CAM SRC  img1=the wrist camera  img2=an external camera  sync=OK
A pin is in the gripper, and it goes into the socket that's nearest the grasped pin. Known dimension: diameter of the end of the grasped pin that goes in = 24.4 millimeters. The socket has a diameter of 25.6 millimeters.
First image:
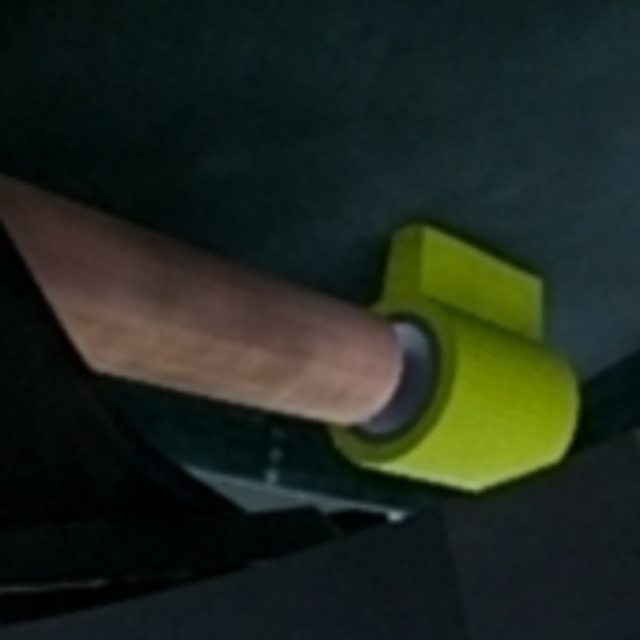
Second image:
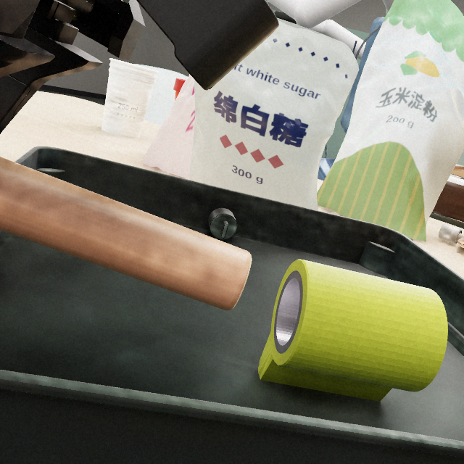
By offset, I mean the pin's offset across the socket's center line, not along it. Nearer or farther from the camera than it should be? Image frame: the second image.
farther
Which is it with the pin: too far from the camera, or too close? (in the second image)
Too far from the camera, 4.4 mm.
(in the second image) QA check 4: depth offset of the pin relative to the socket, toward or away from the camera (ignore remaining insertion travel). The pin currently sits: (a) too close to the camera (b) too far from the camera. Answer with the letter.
b
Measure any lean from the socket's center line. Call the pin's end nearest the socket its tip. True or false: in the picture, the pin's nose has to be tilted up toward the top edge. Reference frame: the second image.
True
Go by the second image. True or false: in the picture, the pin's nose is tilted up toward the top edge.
False
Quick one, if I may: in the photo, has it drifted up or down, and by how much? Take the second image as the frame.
Up, 7.1 mm
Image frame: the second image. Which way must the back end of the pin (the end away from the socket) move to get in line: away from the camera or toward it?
Toward it
